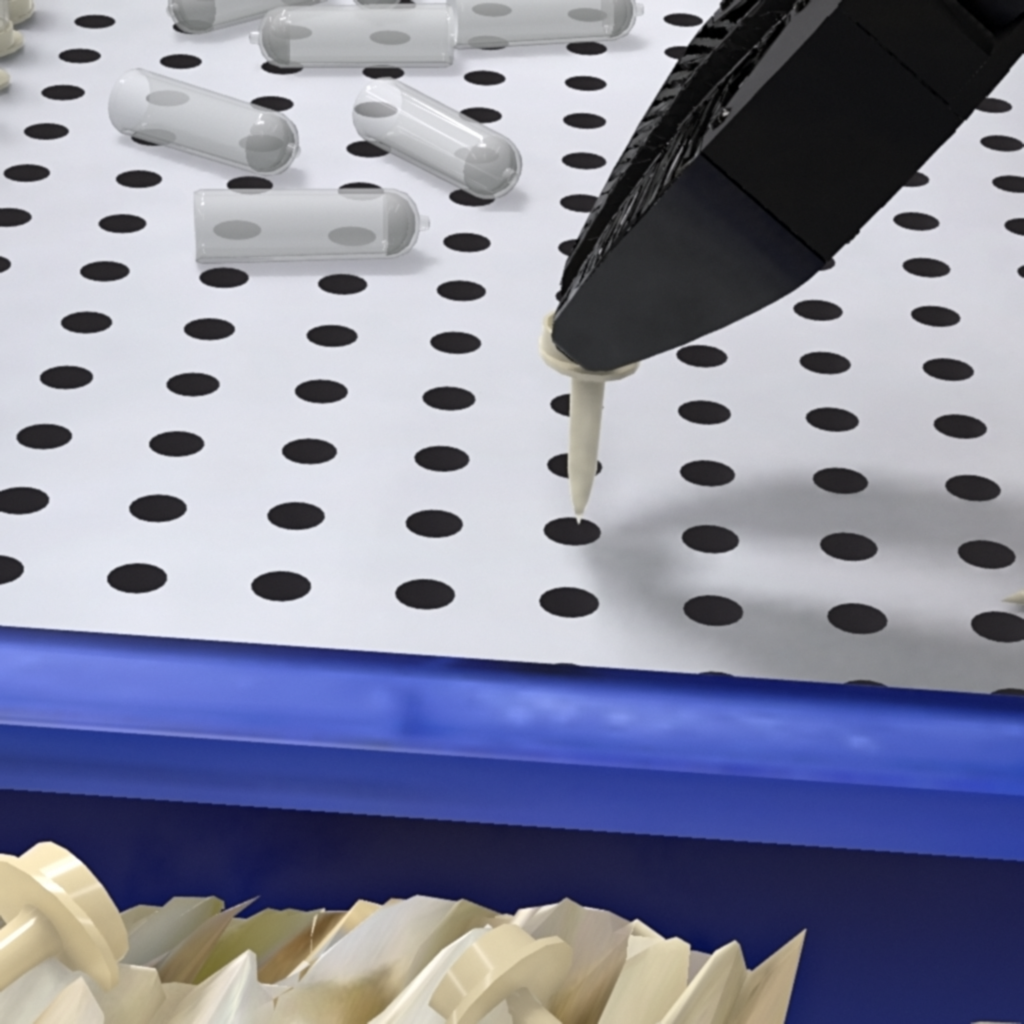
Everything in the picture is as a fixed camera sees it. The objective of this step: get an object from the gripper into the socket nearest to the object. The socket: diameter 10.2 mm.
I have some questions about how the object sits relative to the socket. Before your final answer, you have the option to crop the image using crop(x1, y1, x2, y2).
crop(440, 360, 670, 590)
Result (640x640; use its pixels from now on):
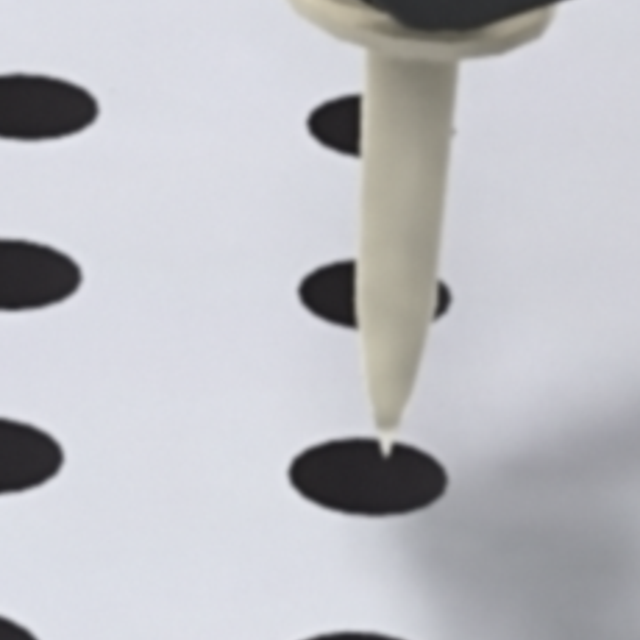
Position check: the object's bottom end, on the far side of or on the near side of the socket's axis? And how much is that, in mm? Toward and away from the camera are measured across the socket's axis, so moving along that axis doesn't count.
near side, 3 mm
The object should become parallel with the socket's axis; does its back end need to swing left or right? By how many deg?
0°
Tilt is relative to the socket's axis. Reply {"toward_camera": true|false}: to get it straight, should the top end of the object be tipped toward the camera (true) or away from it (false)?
{"toward_camera": true}
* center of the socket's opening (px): (367, 477)
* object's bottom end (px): (385, 458)
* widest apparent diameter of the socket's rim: 160 px
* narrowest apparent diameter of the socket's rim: 79 px
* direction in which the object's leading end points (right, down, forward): [-0.05, 0.90, 0.44]
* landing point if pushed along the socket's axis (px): (382, 497)
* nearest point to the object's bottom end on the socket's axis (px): (370, 438)
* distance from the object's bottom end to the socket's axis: 3 mm
